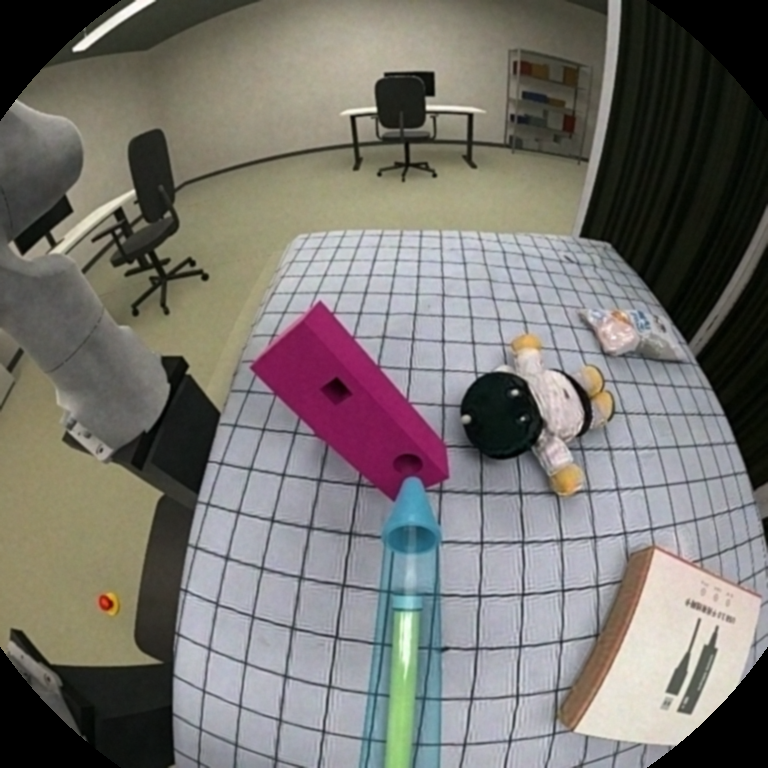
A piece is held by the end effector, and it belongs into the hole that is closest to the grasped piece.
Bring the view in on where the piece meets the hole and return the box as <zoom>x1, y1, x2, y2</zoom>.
<zoom>300, 390, 490, 580</zoom>
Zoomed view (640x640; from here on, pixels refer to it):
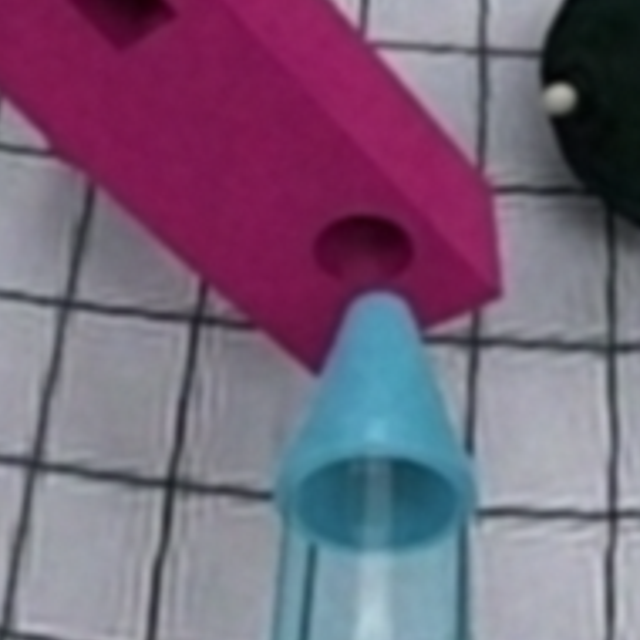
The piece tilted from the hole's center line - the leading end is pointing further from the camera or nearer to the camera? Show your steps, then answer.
Leading end at (379, 311)
50 mm back along its center line: (374, 524)
If it were straight, that would be at (373, 539)
The difference has a component of 13.2 px nearer to the camera
At about 2.95 px/mm, that's 13.2 / 2.95 = 4.5 mm
Its back end leans asin(4.5 / 50) = 5° that way, so its leading end points further from the camera
Answer: further
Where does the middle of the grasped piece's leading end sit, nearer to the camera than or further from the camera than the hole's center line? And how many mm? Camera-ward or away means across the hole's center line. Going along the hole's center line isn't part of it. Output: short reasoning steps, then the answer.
Leading end at (379, 311), hole at (363, 251)
Gap along the axis ≈ 19.4 mm
Pushed straight in, it lands at (380, 239)
Its miss has a component of 11.9 px nearer to the camera
Scale that way ≈ 3.38 px/mm
Offset = 11.9 / 3.38 = 3.5 mm
Answer: nearer, 3.5 mm
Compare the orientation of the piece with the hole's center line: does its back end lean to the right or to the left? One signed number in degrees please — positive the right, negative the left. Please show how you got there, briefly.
Leading end at (379, 311)
50 mm back along its center line: (374, 524)
If it were straight, that would be at (373, 539)
The difference has a component of 0.6 px to the right
At about 6.31 px/mm, that's 0.6 / 6.31 = 0.1 mm
Its back end leans asin(0.1 / 50) = 0° that way
Answer: 0
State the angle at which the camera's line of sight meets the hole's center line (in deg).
46 degrees
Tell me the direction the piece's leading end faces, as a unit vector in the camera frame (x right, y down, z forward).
[0.08, -0.44, 0.89]
